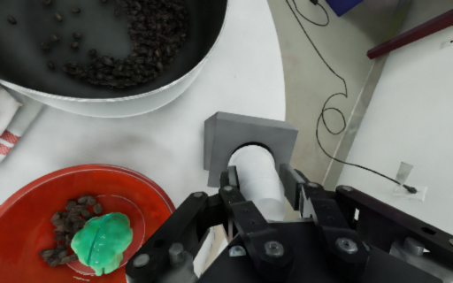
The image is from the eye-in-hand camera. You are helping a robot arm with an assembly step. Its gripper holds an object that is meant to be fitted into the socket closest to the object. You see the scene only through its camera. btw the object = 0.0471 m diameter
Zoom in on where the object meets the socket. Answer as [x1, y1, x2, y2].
[190, 90, 330, 230]
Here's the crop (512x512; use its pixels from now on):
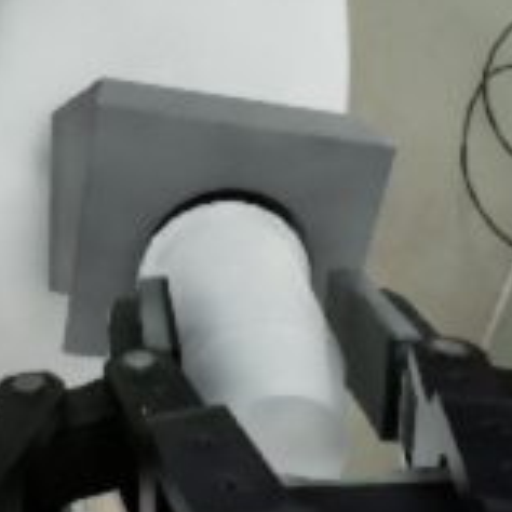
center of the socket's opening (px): (227, 270)
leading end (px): (223, 279)
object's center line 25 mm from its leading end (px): (238, 327)
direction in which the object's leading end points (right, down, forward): [-0.04, -0.36, 0.93]
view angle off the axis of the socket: 26.0°
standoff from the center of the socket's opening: 2.6 mm
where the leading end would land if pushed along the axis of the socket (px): (221, 275)
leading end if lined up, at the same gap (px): (228, 274)
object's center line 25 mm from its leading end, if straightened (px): (235, 324)
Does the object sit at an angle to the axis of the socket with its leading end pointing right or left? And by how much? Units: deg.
1.5° left
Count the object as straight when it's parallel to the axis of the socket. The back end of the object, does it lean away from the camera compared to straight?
Yes
